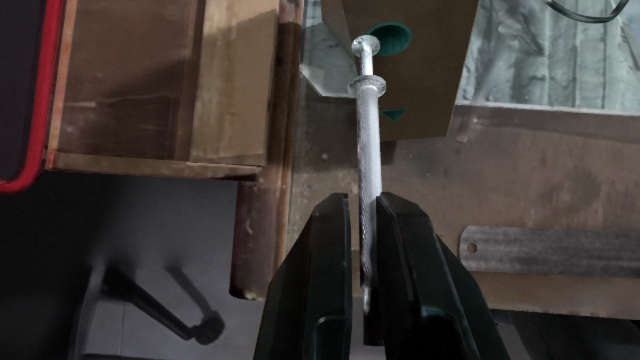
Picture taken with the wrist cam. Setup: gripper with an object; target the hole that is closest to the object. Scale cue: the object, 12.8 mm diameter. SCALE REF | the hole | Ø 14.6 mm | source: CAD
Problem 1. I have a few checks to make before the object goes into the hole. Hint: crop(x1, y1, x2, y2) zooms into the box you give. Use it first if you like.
crop(280, 0, 480, 200)
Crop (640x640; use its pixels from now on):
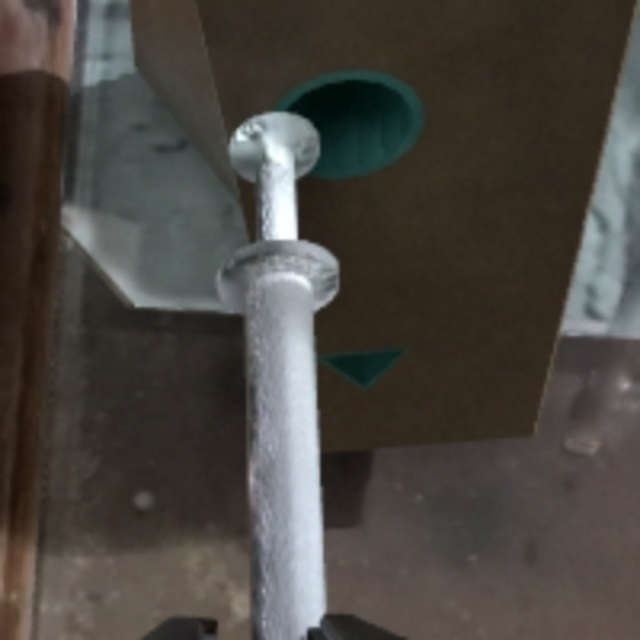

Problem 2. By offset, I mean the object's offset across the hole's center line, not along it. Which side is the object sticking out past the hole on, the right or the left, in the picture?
left

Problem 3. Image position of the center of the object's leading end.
(274, 144)

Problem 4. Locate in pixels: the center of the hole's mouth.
(343, 128)

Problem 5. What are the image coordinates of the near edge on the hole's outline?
(344, 79)

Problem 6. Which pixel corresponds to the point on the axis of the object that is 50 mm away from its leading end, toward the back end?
(285, 563)

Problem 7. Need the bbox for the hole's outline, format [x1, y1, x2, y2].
[277, 80, 411, 171]

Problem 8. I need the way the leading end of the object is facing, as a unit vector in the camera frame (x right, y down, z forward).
[0.02, -0.95, 0.33]

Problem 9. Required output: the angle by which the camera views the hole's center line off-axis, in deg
50°

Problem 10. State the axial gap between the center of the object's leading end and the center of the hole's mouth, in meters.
0.0015 m

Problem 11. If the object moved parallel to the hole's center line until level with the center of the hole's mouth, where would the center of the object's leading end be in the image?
(273, 133)
